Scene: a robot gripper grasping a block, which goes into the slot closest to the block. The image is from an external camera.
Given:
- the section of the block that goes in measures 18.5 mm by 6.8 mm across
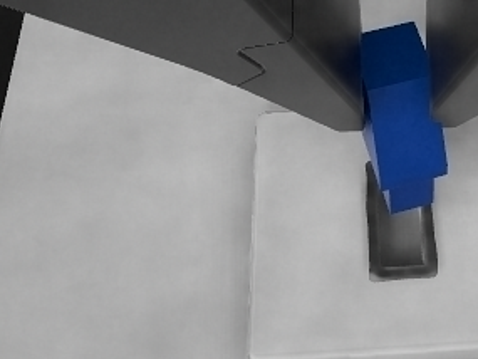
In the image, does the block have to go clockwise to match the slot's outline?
Yes.
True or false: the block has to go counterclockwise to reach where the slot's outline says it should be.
False.
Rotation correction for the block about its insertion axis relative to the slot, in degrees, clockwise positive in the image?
+13
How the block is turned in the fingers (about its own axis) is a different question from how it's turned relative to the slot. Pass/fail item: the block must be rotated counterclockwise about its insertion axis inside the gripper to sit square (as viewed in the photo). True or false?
False
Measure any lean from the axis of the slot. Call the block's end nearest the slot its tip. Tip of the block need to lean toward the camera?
Yes
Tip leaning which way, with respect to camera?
Away from the camera.
